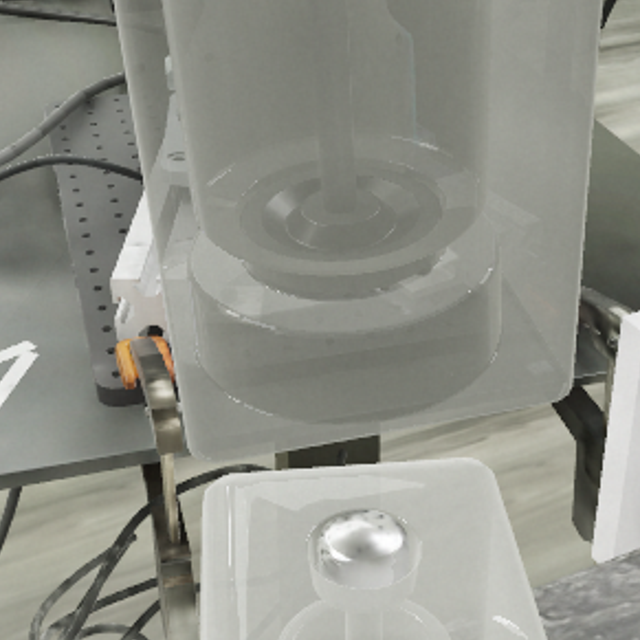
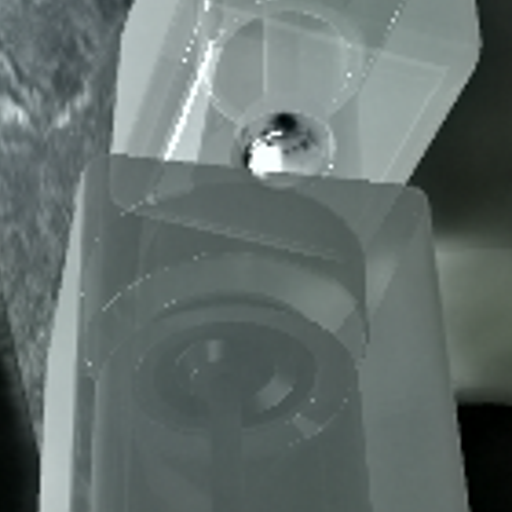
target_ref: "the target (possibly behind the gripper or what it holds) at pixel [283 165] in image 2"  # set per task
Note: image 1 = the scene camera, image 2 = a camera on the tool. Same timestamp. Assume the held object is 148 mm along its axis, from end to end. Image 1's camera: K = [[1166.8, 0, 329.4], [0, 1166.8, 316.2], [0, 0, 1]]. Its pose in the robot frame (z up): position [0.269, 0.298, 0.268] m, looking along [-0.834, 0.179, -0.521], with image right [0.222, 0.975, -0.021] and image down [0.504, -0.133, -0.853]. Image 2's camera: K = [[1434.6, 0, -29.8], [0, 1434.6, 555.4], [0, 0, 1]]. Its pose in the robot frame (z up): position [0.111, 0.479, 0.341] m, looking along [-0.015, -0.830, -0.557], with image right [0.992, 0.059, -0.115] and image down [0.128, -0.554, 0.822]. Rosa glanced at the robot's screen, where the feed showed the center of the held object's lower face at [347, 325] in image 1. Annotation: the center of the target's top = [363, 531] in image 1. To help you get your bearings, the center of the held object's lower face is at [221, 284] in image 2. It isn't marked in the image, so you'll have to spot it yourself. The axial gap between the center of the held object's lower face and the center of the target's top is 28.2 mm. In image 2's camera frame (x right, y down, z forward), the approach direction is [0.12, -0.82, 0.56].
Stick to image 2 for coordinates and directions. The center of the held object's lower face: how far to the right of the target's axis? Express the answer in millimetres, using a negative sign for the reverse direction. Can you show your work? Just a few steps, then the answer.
Leading end at [221, 284], target at [283, 165]
Gap along the axis ≈ 28.2 mm
Pushed straight on, it lands at [224, 156]
Its miss has a component of 58.2 px to the left
Scale that way ≈ 6.44 px/mm
Offset = 58.2 / 6.44 = 9.0 mm
So: -9.0
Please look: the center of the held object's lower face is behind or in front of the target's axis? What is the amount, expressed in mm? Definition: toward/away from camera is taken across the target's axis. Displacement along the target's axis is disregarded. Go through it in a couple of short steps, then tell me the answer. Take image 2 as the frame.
Image 2: leading end at [221, 284], target at [283, 165]
Image 1: leading end at [347, 325], target at [363, 531]
Let g be the gap along the axis, d the offset away from image 2's camera, and s the offset to the right in image 2
s ≈ -9.0 mm
In image 2 it looks 16.4 mm out along the axis: 0.65 g + 0.76 d + 0.02 s = 16.4
In image 1 it looks 27.1 mm out along the axis: 0.74 g - 0.29 d - 0.6 s = 27.1
Solving: g = 28.4 mm, d = -2.4 mm
So: in front, 2.4 mm
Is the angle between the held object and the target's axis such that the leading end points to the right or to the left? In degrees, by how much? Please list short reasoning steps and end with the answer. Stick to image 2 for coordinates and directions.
Leading end at [221, 284]
30 mm back along its center line: [226, 450]
If it were straight, that would be at [217, 443]
The difference has a component of 8.5 px to the right
At about 7.46 px/mm, that's 8.5 / 7.46 = 1.1 mm
Its tail end leans asin(1.1 / 30) = 2° that way, so its leading end points to the left
So: left, 2 degrees
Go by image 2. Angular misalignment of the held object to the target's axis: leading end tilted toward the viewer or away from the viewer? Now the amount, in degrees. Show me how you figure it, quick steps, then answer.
If it were straight, the held object would be seen about 45° from end-on
It's seen about 48° from end-on
Its tail end leans 48 - 45 = 3° away from the viewer, so its leading end points toward the viewer
So: toward, 3 degrees
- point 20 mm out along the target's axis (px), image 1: [362, 415]
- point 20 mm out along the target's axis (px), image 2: [283, 254]
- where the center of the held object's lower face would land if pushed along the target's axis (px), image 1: [349, 488]
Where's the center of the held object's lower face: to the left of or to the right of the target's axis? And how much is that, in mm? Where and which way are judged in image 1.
left, 1.9 mm
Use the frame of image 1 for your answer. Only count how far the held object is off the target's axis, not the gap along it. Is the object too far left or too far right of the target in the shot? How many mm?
Left, 1.9 mm
